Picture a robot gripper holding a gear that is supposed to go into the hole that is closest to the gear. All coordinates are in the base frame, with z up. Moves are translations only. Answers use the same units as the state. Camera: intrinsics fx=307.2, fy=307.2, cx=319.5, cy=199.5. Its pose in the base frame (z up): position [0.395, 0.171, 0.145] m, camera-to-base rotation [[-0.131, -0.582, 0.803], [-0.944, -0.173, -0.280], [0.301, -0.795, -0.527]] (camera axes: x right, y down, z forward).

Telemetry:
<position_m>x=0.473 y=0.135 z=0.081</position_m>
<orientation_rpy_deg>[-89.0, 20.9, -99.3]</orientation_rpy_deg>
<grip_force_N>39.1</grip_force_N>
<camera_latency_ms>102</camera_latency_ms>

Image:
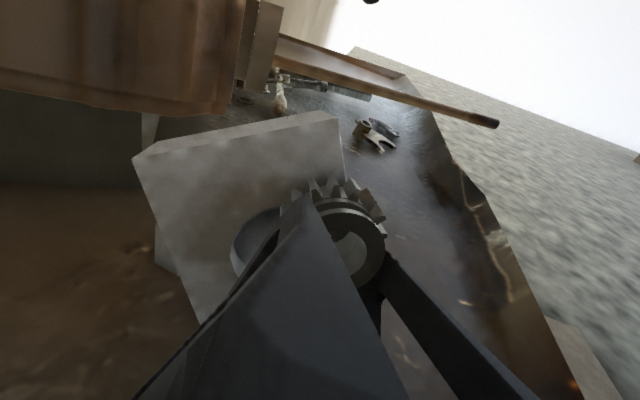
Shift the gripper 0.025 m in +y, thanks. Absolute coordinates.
x=0.473 y=0.160 z=0.081

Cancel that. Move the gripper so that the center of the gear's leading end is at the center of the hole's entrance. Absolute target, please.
x=0.471 y=0.149 z=0.065
